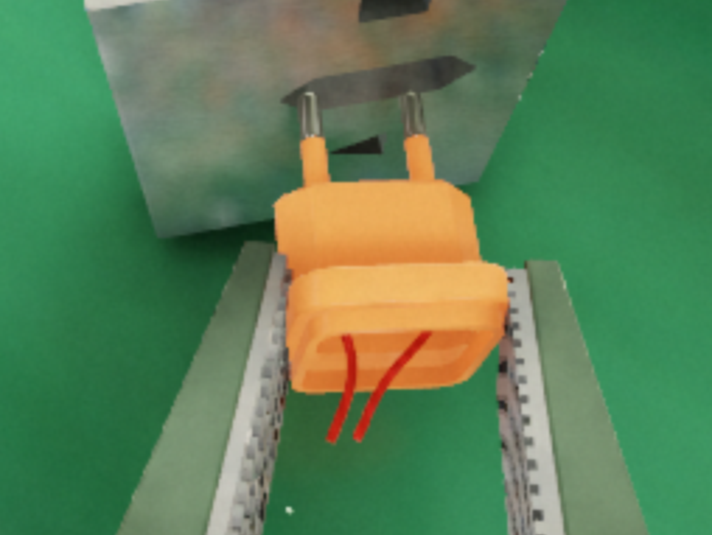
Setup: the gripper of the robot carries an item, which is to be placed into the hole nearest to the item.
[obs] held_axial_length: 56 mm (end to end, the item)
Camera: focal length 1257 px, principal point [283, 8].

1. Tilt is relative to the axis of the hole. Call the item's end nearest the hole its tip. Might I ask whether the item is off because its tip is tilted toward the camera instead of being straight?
No
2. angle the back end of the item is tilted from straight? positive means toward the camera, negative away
+9°
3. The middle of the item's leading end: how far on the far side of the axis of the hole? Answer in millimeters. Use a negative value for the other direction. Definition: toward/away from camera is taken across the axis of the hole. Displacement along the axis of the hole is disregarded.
-3.5
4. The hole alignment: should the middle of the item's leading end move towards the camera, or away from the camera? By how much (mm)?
Away, 3.5 mm
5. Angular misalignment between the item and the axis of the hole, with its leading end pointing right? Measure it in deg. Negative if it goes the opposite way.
+5
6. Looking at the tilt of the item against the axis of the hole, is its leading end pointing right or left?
Right
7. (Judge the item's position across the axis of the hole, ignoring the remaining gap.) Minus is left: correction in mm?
3.7 mm
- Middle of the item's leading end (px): [358, 94]
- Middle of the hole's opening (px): [378, 84]
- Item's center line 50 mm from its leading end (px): [397, 387]
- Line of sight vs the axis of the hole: 70°
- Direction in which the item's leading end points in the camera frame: [-0.08, -0.83, 0.55]
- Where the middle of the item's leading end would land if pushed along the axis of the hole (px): [355, 82]
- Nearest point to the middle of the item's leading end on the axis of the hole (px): [381, 96]
